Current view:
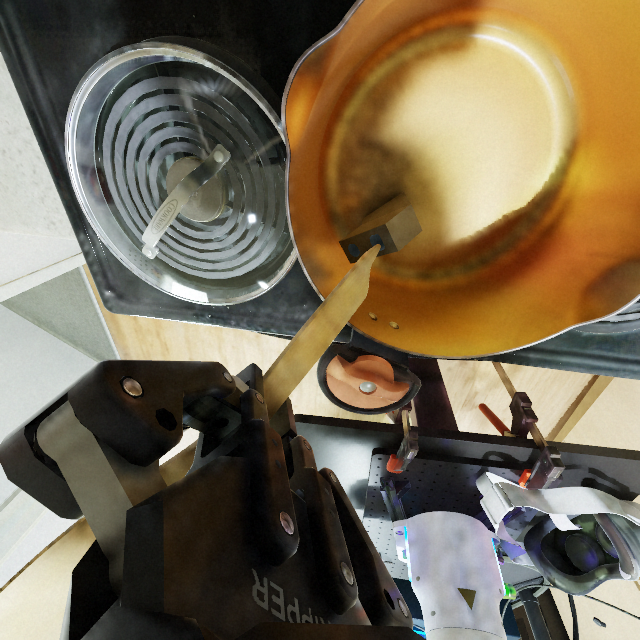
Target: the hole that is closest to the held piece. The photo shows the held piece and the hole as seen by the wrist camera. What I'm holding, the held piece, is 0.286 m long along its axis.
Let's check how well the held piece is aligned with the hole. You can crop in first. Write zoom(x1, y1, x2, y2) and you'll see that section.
zoom(310, 200, 410, 300)
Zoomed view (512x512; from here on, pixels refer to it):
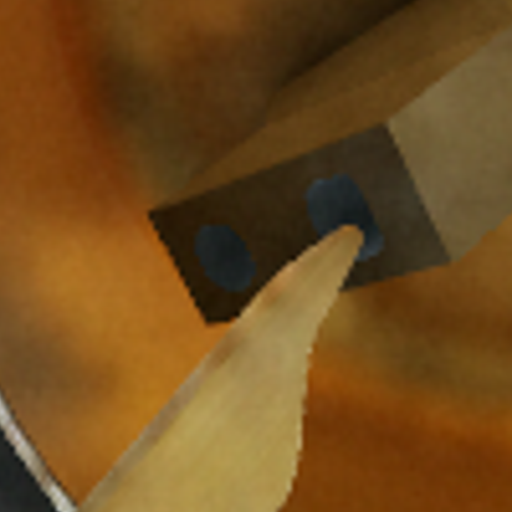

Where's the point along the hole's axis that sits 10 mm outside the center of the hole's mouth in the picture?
(304, 250)

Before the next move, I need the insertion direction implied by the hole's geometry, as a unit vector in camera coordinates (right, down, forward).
[0.67, -0.59, 0.44]

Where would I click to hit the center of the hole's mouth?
(343, 219)

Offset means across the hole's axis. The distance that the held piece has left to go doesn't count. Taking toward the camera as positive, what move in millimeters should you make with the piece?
-4 mm

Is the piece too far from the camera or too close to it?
Too close to the camera, by 4 mm.

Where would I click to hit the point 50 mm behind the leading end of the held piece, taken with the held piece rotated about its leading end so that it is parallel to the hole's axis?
(136, 409)

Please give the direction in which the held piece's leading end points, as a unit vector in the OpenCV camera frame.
[0.55, -0.67, 0.50]

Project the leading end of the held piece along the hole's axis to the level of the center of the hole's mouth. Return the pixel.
(369, 219)

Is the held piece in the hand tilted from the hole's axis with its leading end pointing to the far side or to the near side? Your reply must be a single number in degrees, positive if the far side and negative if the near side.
5

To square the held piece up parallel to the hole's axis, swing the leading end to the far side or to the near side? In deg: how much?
Near side, 5 degrees

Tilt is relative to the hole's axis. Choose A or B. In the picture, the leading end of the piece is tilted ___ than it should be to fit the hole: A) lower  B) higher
B

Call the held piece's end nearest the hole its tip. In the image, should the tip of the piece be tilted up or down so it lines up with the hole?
down

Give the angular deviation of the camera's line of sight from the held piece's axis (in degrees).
42 degrees

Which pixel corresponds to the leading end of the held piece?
(349, 235)

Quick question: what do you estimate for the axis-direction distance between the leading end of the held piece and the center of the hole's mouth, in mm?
5 mm

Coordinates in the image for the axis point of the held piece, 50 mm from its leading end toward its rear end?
(183, 434)
